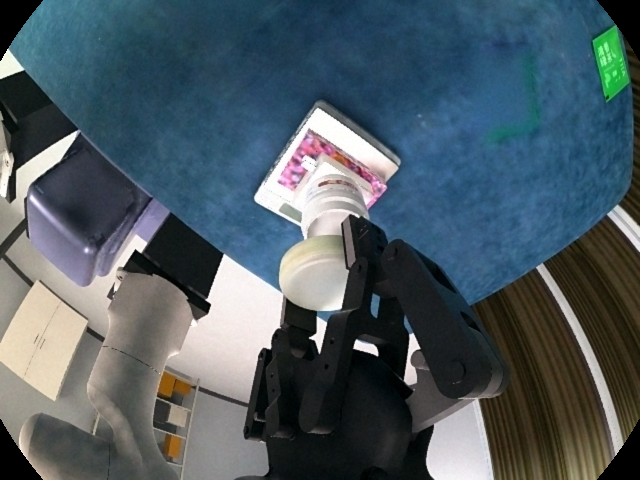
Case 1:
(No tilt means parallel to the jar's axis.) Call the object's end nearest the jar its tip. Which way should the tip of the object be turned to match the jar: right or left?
Right
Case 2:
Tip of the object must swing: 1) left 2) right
2
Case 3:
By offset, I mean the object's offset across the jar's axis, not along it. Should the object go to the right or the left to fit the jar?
It should go to the right.
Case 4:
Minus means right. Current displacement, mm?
7.1 mm
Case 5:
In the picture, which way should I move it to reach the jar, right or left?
right
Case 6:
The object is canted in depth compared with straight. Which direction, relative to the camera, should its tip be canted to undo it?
Away from the camera
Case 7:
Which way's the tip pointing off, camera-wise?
Toward the camera.
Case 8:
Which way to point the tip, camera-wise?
Away from the camera.
